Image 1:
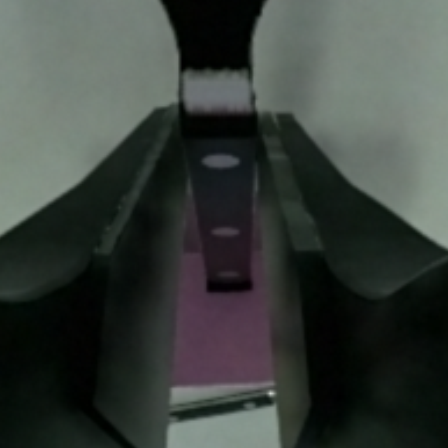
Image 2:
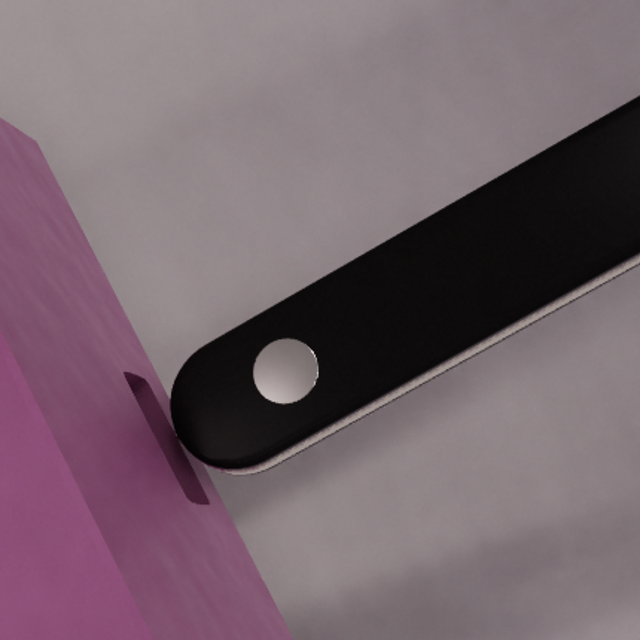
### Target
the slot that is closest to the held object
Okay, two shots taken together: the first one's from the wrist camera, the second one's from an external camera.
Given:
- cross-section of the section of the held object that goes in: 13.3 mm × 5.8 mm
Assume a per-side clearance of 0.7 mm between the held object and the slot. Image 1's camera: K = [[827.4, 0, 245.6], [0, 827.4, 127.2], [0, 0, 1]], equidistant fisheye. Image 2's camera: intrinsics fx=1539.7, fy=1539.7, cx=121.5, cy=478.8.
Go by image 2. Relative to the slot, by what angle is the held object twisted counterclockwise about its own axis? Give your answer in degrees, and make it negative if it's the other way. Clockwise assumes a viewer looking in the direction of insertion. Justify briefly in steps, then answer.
Across its leading end, its midline runs from [163, 402] to [199, 475]
Matched to the slot, that would run from [163, 402] to [200, 475]
So it's rolled about 2° clockwise
Final answer: -2

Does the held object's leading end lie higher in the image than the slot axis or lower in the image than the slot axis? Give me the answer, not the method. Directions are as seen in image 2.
Lower

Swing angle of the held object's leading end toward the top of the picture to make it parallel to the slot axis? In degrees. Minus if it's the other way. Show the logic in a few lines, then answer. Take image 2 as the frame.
Leading end at [181, 439]
30 mm back along its center line: [455, 285]
If it were straight, that would be at [451, 278]
The difference has a component of 8.5 px toward the bottom of the picture
At about 10.7 px/mm, that's 8.5 / 10.7 = 0.8 mm
Its rear end leans asin(0.8 / 30) = 2° that way, so its leading end points toward the top of the picture
Final answer: -2

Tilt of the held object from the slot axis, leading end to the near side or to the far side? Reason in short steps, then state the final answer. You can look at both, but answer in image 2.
If it were straight, the held object would be seen about 76° from end-on
It's seen about 79° from end-on
Its rear end leans 79 - 76 = 3° to the far side, so its leading end points to the near side
Final answer: Near side
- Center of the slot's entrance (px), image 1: [228, 280]
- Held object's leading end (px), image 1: [228, 273]
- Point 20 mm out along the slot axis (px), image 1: [226, 269]
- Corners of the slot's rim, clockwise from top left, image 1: [202, 269], [252, 266], [253, 291], [203, 293]
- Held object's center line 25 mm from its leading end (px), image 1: [227, 254]
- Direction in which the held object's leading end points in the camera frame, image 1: [-0.01, 0.38, 0.92]
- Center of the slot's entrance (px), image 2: [166, 438]
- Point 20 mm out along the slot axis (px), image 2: [344, 332]
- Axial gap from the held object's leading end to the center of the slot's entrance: 0.8 mm
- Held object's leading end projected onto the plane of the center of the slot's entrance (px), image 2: [174, 443]
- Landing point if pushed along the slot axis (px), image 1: [228, 274]
